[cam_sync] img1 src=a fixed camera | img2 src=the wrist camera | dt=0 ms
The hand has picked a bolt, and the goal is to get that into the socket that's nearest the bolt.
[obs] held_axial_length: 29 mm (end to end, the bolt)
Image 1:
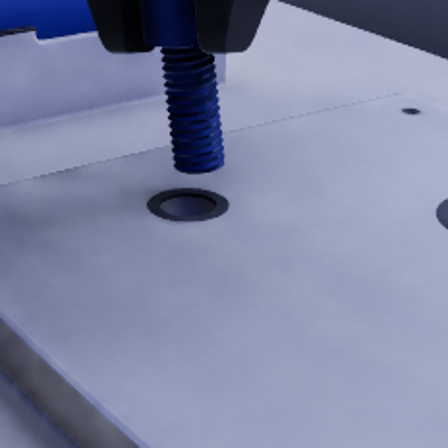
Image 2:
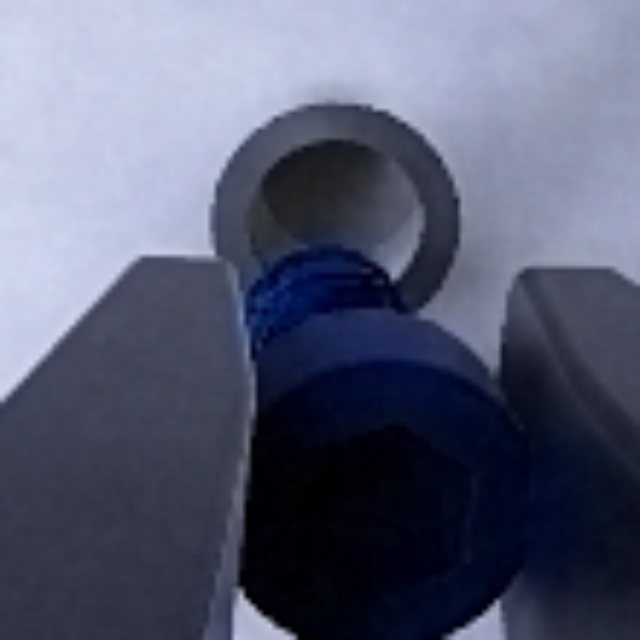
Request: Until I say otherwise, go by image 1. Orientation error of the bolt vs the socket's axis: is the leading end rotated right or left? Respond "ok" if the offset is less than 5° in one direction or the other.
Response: Right

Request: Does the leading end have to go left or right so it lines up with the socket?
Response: Left

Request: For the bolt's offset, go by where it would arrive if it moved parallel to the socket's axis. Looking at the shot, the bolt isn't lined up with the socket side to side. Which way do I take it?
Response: Left

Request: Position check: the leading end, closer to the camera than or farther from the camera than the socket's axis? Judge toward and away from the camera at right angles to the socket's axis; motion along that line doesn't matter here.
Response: Farther

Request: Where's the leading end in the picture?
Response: [199, 165]

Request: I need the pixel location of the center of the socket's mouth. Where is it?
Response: [188, 204]

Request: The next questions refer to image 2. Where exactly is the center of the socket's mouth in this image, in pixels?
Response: [335, 223]

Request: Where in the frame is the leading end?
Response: [321, 321]

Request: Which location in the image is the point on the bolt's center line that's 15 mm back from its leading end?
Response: [349, 411]

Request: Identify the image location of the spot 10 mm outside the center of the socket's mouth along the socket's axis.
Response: [328, 278]

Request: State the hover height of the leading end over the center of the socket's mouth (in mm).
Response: 5.1

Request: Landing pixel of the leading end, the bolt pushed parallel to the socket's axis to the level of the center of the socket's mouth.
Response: [325, 292]

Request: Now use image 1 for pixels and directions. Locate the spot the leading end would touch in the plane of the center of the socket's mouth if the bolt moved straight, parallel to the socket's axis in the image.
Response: [199, 195]

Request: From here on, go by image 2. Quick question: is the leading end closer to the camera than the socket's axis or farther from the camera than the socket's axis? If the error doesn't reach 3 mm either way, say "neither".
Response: Farther
